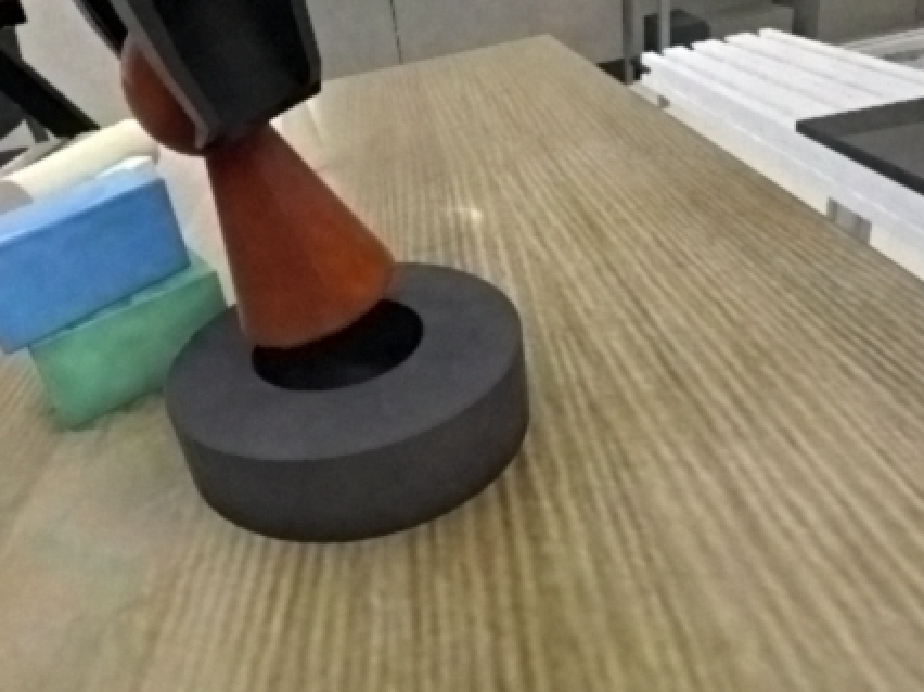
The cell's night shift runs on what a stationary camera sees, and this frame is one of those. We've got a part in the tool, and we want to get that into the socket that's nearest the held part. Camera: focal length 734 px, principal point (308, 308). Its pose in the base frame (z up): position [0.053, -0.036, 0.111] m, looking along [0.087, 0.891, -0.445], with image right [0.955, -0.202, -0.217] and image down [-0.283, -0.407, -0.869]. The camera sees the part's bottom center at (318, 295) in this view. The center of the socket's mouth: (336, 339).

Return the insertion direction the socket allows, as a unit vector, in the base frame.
[0.00, 0.00, -1.00]

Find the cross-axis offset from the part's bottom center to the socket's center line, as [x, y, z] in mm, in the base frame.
[1.4, -1.4, 0.0]

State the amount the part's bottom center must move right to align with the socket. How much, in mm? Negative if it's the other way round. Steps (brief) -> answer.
Bottom at (318, 295), socket at (336, 339)
Gap along the axis ≈ 12.2 mm
Pushed straight in, it lands at (329, 339)
Its miss has a component of 6.6 px left
Scale that way ≈ 4.09 px/mm
Offset = 6.6 / 4.09 = 1.6 mm
=> 1.6

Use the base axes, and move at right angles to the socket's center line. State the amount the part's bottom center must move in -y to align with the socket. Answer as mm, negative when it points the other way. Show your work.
Move right ≈ 1.6 mm, along [0.99, -0.12, 0.00]
Move away from the camera ≈ -1.2 mm, along [0.12, 0.99, 0.00]
y: 1.6 × -0.12 + -1.2 × 0.99 = -1.4 mm
=> 1.4

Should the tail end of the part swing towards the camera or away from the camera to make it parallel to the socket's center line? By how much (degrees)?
Away, 3°

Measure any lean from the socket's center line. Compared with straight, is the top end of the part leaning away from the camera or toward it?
Toward

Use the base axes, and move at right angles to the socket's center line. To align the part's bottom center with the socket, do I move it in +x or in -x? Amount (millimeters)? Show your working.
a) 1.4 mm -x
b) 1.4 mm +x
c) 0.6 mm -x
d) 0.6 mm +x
Move right ≈ 1.6 mm, along [0.99, -0.12, 0.00]
Move away from the camera ≈ -1.2 mm, along [0.12, 0.99, 0.00]
x: 1.6 × 0.99 + -1.2 × 0.12 = 1.4 mm
=> b

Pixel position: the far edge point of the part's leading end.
(309, 260)

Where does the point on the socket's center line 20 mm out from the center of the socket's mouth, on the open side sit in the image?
(319, 266)

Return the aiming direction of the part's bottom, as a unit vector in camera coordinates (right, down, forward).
[0.42, 0.77, 0.47]

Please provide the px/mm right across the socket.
4.1
